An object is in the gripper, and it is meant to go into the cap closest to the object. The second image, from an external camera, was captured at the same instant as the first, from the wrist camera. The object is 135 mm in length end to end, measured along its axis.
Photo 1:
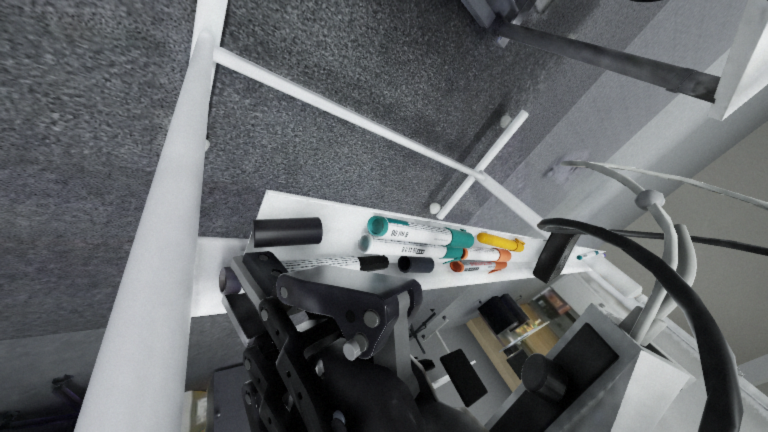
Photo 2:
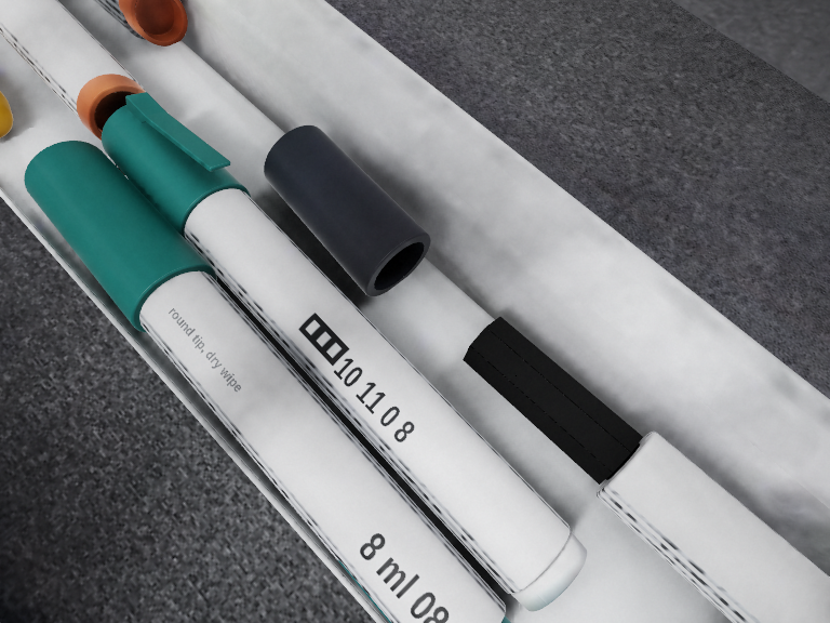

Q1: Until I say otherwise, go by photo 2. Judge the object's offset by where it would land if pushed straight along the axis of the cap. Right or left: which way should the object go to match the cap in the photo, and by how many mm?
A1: Left, 3 mm

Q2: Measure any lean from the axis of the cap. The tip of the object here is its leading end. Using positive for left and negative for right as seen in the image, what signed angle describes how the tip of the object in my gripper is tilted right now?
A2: 5°

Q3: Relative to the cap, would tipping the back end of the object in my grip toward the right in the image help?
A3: No

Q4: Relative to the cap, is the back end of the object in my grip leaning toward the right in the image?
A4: Yes

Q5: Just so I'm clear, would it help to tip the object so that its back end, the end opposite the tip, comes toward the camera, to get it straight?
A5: No

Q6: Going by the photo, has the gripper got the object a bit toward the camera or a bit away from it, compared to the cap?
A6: A bit away from the camera, 4 mm.

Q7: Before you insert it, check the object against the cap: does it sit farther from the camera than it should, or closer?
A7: Farther
